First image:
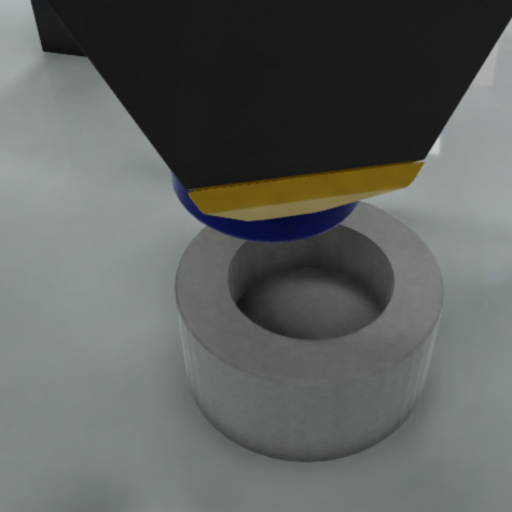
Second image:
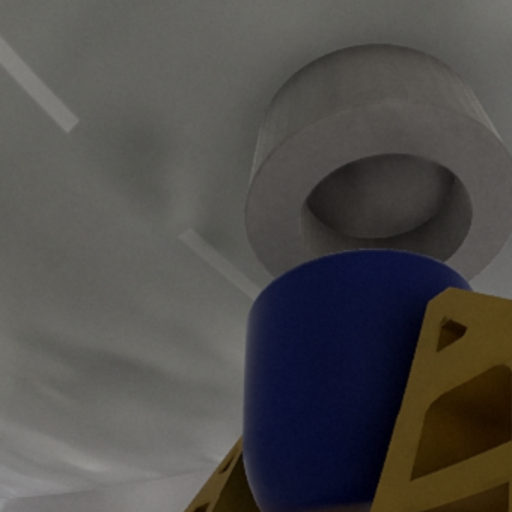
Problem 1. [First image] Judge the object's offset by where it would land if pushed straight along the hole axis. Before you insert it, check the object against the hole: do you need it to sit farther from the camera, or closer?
Farther
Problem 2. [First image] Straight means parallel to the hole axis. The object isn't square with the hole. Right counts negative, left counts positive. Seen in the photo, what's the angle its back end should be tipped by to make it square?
3°
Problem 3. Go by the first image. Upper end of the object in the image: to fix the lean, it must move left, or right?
left
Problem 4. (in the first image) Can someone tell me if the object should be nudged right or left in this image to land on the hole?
It should be nudged right.
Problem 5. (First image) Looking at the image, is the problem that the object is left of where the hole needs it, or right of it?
It's left of it.
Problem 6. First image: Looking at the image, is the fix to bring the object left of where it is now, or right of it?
The fix is to bring it right.
